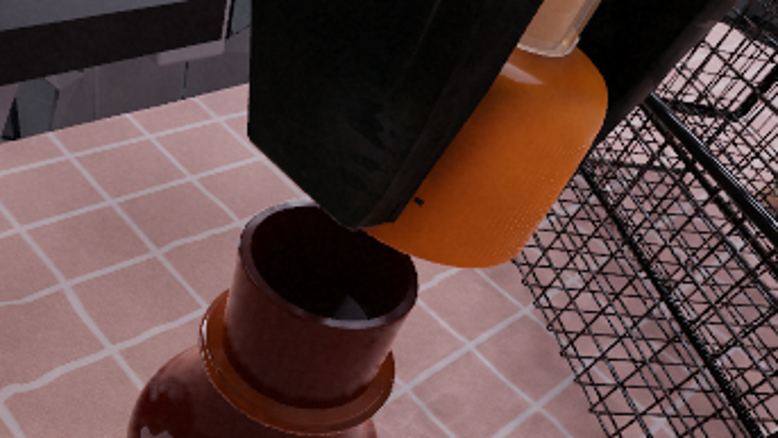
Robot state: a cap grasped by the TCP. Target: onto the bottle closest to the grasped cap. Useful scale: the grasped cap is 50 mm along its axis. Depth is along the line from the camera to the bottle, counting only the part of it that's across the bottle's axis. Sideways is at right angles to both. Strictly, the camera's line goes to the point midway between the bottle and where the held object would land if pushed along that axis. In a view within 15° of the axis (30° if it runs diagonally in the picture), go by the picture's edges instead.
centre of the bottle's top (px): [331, 259]
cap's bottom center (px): [416, 191]
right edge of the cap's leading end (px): [522, 241]
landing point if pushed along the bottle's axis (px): [401, 223]
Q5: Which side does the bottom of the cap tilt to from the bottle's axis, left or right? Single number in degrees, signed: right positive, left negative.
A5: -3
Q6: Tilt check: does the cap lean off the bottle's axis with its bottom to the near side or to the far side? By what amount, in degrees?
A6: 4 deg to the near side
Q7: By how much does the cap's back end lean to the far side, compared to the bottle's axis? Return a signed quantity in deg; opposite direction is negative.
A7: 4
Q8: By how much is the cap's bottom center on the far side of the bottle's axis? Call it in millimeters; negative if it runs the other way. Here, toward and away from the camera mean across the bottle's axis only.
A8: 14
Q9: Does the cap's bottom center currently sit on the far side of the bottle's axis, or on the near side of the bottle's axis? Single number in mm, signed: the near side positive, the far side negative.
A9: -14
